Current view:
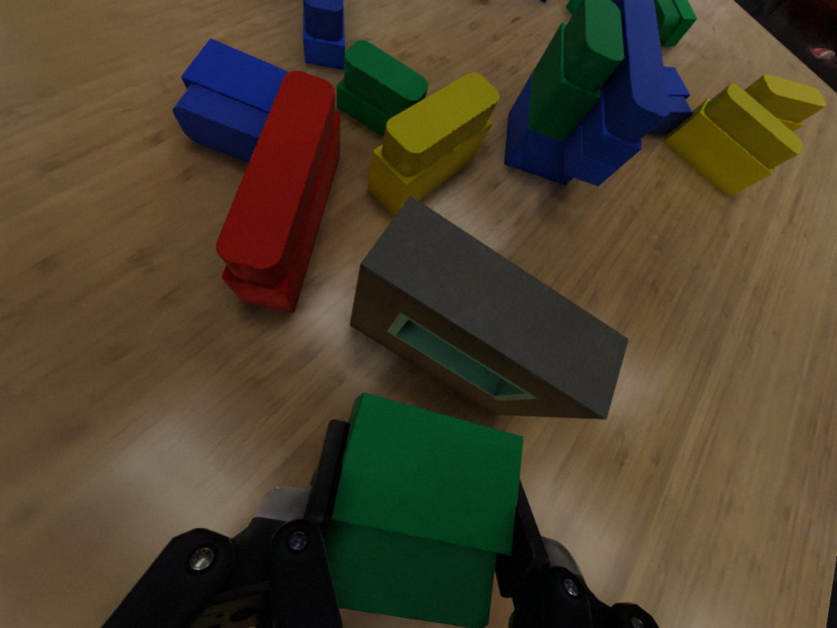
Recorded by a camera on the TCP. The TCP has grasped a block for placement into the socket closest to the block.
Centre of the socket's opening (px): x=455, y=361
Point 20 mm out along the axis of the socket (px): x=437, y=397
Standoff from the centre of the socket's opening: 31.0 mm

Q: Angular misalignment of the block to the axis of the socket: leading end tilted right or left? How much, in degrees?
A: Left, 15°

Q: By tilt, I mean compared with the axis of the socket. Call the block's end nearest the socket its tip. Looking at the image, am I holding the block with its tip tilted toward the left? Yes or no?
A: Yes
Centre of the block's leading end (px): x=434, y=416
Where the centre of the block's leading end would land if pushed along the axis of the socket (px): x=466, y=351

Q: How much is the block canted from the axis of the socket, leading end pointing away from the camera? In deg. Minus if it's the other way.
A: -1
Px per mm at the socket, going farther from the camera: 0.6
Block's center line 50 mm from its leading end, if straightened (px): x=368, y=549

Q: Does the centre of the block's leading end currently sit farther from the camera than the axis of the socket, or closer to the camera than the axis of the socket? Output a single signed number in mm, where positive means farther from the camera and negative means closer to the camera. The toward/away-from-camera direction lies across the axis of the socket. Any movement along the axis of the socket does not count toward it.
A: -20.5

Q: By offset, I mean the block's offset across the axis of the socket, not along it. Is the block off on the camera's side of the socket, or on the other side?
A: the camera's side

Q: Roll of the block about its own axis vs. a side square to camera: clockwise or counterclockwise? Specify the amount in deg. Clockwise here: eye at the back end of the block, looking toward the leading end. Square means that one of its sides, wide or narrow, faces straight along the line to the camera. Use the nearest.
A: Clockwise, 18°
